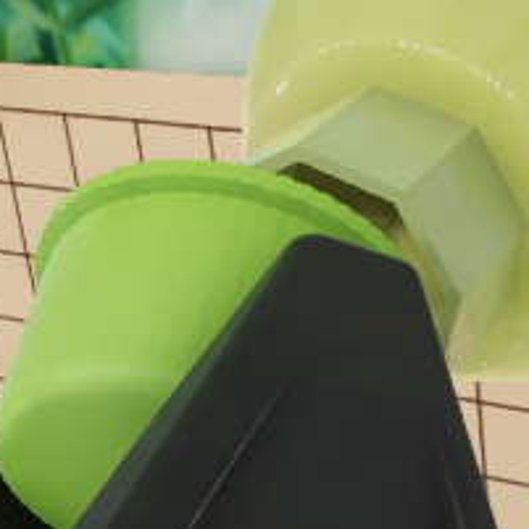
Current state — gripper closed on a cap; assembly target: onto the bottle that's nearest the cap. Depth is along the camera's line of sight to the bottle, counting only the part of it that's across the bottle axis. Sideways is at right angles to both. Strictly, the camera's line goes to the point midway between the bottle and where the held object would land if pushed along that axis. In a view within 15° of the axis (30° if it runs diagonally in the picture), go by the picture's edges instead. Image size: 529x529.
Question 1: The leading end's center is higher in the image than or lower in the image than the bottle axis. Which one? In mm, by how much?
4.6 mm higher
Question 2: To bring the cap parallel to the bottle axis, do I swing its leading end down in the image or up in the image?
down
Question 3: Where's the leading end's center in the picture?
(230, 297)
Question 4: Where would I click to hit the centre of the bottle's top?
(321, 287)
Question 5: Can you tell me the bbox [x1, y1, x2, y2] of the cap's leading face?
[39, 158, 427, 412]
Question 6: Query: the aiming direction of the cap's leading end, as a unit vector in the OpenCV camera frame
[0.21, -0.76, 0.61]
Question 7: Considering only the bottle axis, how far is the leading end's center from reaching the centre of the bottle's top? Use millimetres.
9.9 mm
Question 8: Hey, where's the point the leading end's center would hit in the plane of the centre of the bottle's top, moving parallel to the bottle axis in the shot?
(288, 248)
